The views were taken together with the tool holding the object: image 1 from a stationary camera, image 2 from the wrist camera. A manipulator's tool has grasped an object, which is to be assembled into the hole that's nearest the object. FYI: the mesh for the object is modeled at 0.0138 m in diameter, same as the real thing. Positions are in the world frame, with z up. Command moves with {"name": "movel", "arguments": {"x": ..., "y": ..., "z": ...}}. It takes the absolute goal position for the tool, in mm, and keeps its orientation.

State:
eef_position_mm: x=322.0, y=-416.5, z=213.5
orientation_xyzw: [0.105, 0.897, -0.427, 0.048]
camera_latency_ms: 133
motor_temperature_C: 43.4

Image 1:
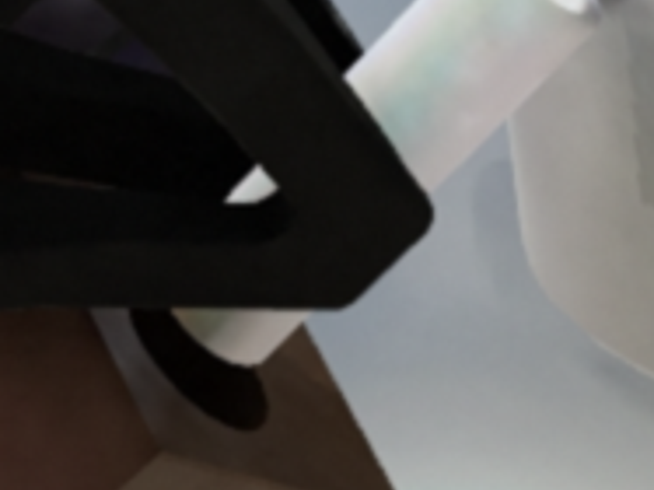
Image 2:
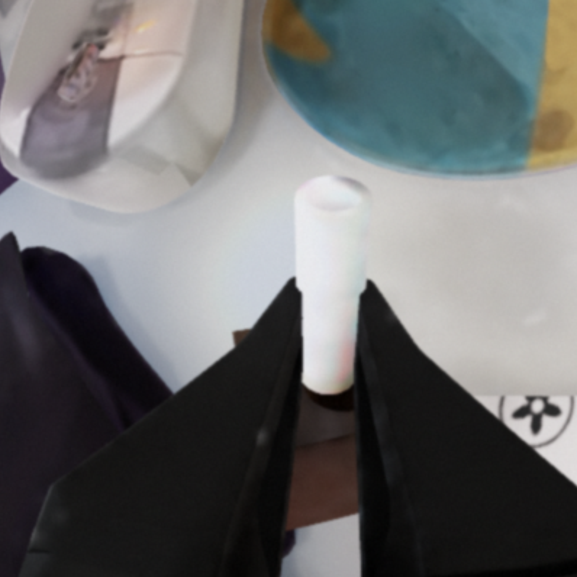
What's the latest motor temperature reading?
43.4 C

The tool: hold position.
{"name": "movel", "arguments": {"x": 322.0, "y": -416.5, "z": 213.5}}
